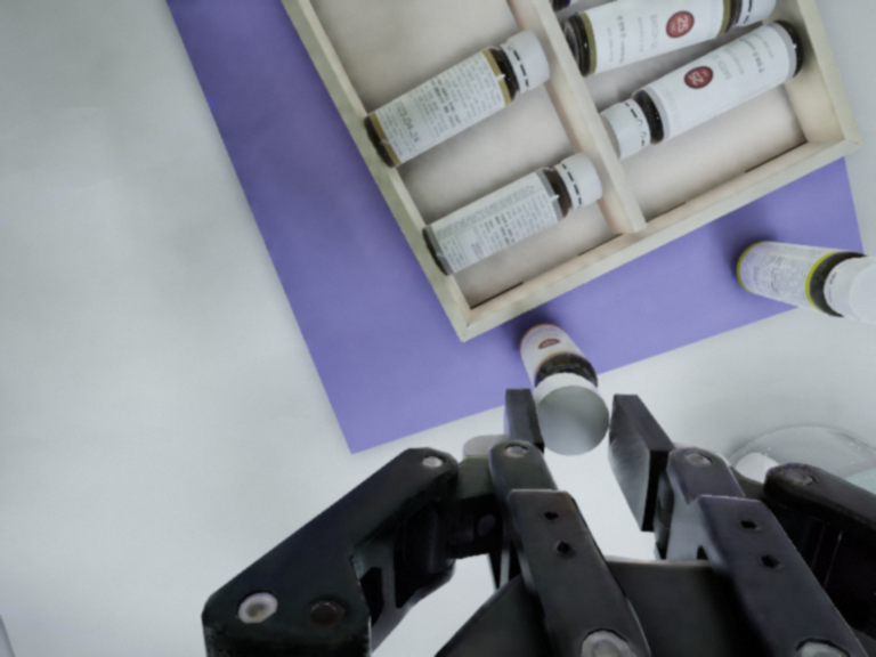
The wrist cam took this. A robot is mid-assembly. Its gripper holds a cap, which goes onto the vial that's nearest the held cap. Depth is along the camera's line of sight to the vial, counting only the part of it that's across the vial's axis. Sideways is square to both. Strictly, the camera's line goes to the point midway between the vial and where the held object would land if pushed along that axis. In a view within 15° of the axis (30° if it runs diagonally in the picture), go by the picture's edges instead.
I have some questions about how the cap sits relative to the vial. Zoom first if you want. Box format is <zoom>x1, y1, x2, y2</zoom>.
<zoom>450, 300, 610, 460</zoom>
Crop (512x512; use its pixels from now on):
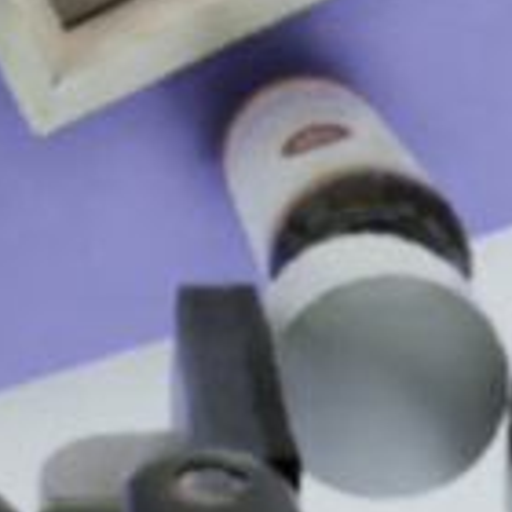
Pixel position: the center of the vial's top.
(386, 294)
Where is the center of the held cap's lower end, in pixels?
(364, 337)
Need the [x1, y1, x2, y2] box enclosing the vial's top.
[306, 219, 466, 370]
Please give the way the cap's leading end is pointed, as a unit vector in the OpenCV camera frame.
[0.07, -0.20, 0.98]
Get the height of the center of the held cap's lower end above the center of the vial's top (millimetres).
35.0 mm
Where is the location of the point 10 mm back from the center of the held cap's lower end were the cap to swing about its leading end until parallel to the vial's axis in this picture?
(384, 376)
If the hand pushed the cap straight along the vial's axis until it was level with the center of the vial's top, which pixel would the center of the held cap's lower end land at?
(310, 231)
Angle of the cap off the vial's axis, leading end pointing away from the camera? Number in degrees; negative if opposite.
1
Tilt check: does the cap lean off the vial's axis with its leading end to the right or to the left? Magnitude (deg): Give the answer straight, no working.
Right, 1 degree
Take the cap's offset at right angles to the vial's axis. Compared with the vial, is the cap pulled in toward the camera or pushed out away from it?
Pulled in
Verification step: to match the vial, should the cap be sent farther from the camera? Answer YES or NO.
YES
